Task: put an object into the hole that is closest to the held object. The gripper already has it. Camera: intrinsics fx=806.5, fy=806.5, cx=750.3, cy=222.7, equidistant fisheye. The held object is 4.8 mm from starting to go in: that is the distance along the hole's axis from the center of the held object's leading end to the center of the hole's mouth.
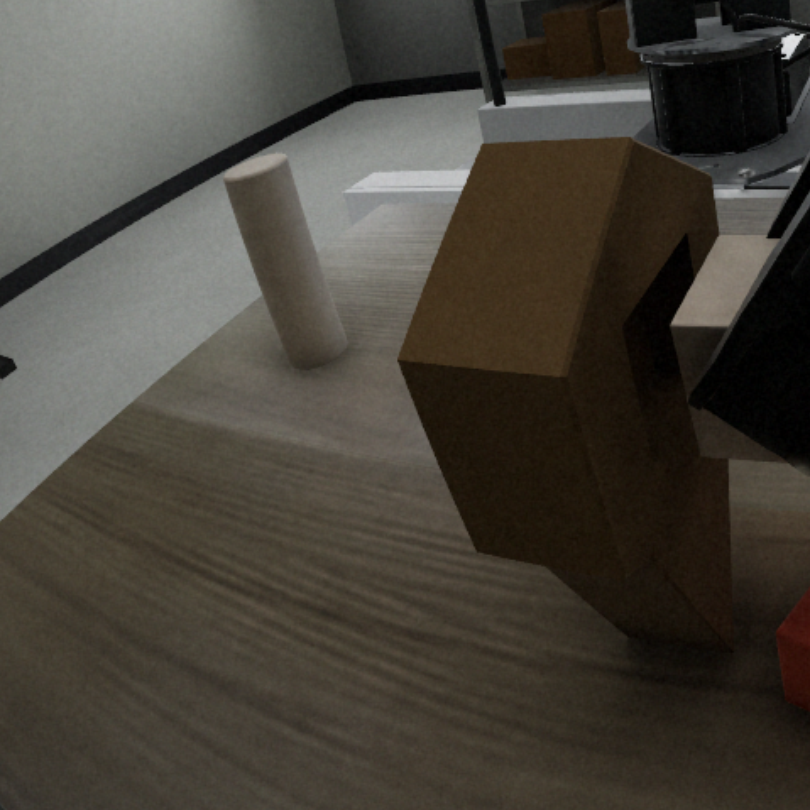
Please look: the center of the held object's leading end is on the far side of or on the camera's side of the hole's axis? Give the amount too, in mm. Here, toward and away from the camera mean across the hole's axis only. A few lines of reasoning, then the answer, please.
Leading end at (709, 344), hole at (672, 355)
Gap along the axis ≈ 4.8 mm
Pushed straight in, it lands at (683, 342)
Its miss has a component of 10.6 px away from the camera
Scale that way ≈ 1.94 px/mm
Offset = 10.6 / 1.94 = 5.5 mm
Answer: Far side, 5.5 mm
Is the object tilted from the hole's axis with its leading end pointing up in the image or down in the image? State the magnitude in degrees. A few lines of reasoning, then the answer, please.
Leading end at (709, 344)
10 mm back along its center line: (764, 345)
If it were straight, that would be at (764, 346)
The difference has a component of 0.5 px up in the image
At about 5.76 px/mm, that's 0.5 / 5.76 = 0.1 mm
Its rear end leans asin(0.1 / 10) = 1° that way, so its leading end points down in the image
Answer: Down, 1°
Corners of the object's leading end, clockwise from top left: (718, 234), (740, 358), (700, 457), (668, 324)
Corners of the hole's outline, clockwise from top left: (686, 231), (710, 376), (658, 485), (621, 326)
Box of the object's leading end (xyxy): [668, 234, 740, 457]
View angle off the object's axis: 71°
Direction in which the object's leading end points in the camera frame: [-0.96, 0.01, 0.27]
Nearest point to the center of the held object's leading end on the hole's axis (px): (698, 356)
